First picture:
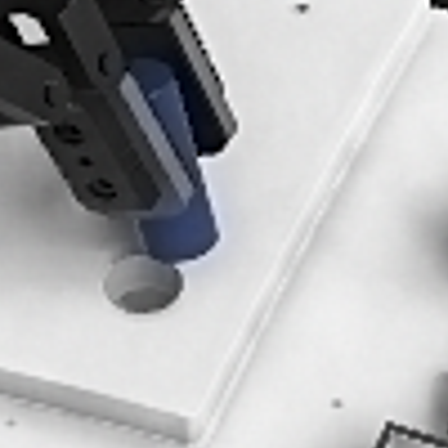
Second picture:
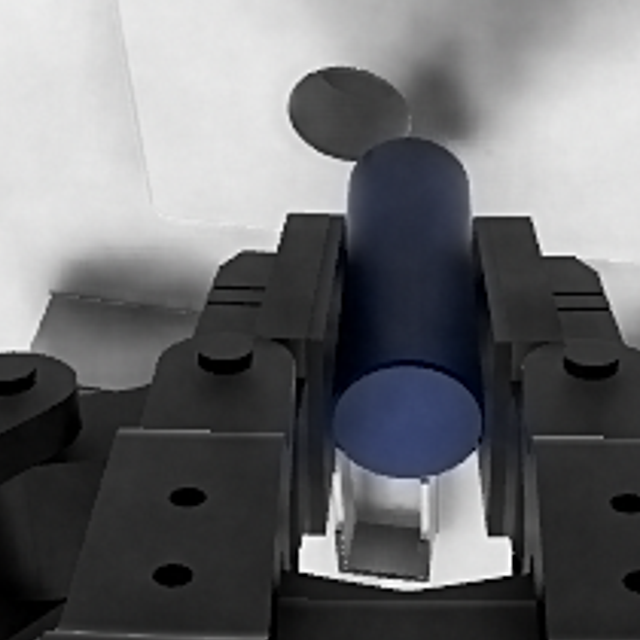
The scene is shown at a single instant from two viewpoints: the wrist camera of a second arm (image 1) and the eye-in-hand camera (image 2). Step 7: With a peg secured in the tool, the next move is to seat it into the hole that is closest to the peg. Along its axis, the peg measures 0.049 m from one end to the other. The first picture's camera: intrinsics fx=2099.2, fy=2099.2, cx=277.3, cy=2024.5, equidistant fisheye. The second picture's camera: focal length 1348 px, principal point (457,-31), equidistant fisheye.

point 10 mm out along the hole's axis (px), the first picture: (141,259)
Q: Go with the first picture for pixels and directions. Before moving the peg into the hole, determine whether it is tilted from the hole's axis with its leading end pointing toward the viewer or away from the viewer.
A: toward
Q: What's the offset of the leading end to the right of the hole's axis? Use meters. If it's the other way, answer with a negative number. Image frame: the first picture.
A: 0.0086
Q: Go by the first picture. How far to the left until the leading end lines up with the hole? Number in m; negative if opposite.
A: 0.0086
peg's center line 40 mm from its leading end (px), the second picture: (407,372)
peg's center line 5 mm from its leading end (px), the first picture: (176,225)
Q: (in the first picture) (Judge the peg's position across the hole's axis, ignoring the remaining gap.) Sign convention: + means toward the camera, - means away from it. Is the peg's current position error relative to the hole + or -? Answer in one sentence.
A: The error is -.
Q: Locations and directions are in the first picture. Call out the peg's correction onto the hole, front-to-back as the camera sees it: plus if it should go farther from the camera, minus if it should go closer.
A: -6.3 mm
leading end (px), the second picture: (408,189)
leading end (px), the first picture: (181,241)
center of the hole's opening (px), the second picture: (348,115)
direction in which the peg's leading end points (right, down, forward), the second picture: [-0.03, -0.35, 0.94]
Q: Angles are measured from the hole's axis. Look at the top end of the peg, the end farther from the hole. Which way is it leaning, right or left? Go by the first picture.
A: Left
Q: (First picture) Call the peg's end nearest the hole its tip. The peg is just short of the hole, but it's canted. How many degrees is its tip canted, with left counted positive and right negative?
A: -10°
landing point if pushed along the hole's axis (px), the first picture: (182,260)
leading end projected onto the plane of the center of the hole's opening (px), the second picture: (416,151)
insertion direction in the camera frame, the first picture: [-0.02, -0.21, 0.98]
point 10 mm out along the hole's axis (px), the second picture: (335,165)
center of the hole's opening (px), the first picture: (142,283)
